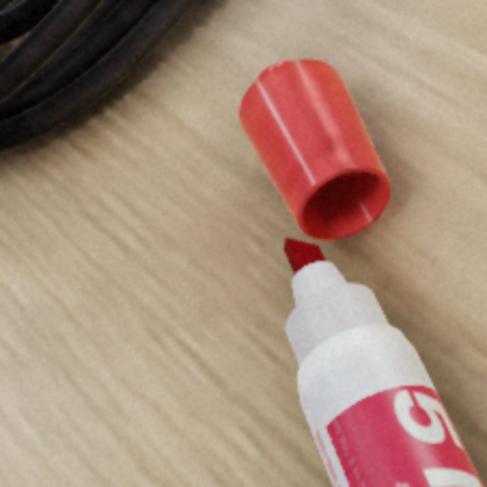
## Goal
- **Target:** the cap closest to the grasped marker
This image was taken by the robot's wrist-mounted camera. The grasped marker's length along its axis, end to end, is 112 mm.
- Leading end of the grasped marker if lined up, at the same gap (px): [360, 236]
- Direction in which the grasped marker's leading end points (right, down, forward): [-0.38, -0.71, 0.59]
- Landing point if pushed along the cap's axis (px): [277, 209]

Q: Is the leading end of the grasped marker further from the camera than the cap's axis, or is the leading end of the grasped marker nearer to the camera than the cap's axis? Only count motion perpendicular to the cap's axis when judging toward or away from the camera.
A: Nearer

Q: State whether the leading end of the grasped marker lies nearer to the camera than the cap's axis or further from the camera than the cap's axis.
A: Nearer
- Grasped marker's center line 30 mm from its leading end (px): [371, 420]
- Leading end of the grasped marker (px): [292, 241]
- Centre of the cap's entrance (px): [344, 205]

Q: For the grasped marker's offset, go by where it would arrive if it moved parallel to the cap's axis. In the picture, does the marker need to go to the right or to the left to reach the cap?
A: It needs to go to the right.

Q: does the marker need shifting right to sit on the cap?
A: yes
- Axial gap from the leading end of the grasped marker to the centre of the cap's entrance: 6.4 mm

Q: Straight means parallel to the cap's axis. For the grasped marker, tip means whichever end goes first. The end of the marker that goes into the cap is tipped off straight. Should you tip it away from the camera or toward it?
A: away
